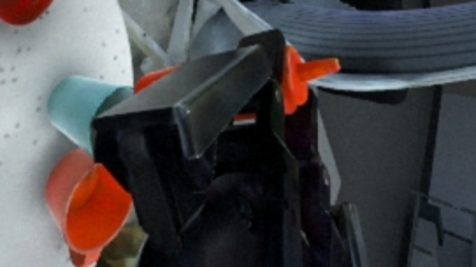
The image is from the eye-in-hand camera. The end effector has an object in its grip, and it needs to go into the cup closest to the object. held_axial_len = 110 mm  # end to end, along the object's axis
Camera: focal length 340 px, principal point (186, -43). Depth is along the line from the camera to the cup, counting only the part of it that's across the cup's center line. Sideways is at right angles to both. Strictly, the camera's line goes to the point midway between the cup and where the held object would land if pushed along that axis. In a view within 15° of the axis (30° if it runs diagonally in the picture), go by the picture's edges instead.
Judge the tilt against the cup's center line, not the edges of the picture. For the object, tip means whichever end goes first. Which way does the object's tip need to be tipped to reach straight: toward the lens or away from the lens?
Away from the lens, by 2°.
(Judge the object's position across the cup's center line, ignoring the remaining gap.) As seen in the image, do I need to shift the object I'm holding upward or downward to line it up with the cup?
downward
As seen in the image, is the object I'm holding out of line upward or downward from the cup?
upward
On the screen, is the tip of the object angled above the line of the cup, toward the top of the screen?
No
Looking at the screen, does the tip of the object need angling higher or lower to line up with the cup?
Higher
